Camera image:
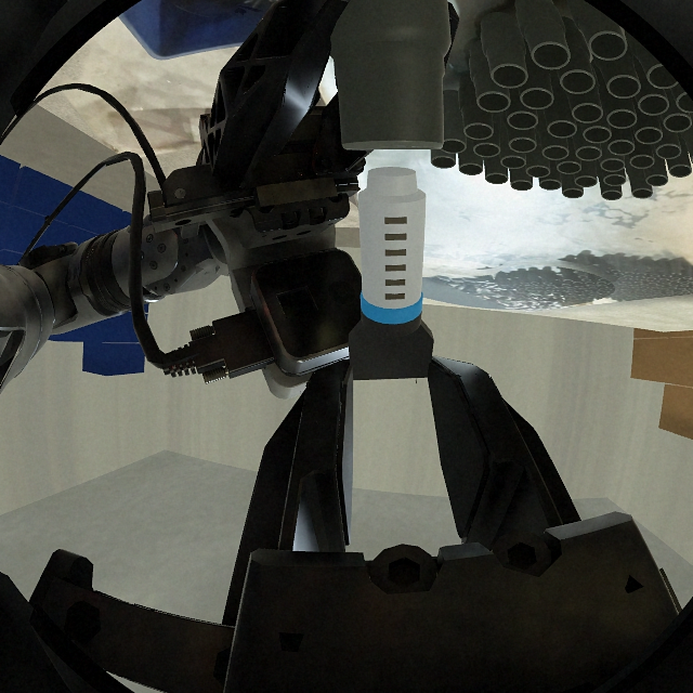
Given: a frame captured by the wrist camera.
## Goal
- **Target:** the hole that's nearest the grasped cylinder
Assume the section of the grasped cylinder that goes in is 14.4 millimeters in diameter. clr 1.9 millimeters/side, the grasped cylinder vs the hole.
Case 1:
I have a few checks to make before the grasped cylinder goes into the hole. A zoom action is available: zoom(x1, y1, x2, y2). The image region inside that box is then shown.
zoom(270, 130, 620, 480)
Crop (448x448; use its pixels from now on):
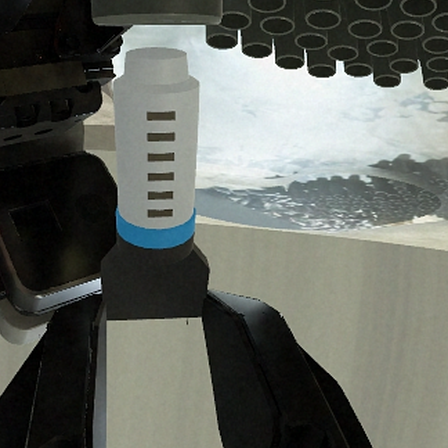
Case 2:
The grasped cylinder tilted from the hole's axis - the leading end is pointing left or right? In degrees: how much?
1° right
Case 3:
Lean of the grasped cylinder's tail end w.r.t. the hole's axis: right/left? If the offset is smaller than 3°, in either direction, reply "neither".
neither
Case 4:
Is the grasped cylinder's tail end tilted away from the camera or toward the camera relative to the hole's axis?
Away
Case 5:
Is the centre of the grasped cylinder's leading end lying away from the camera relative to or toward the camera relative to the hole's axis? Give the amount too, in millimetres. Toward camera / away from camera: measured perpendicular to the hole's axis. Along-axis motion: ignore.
Unclear from this view: somewhere between 21.0 mm toward and 9.0 mm away. I'd look again from closer, or from another side.
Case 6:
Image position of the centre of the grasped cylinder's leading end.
(156, 52)
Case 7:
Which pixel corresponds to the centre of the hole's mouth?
(157, 22)
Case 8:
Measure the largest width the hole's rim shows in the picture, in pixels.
114
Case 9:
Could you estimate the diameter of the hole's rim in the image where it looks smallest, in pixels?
4
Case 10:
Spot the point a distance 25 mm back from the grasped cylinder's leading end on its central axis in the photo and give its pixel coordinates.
(156, 185)
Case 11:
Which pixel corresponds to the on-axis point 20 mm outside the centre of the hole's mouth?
(160, 138)
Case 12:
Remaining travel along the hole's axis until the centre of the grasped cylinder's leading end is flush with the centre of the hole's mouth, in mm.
5.1 mm
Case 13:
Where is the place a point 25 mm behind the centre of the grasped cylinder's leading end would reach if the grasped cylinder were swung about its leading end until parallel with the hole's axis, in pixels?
(159, 194)
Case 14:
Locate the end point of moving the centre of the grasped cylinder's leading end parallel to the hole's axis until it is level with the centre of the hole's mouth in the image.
(154, 22)
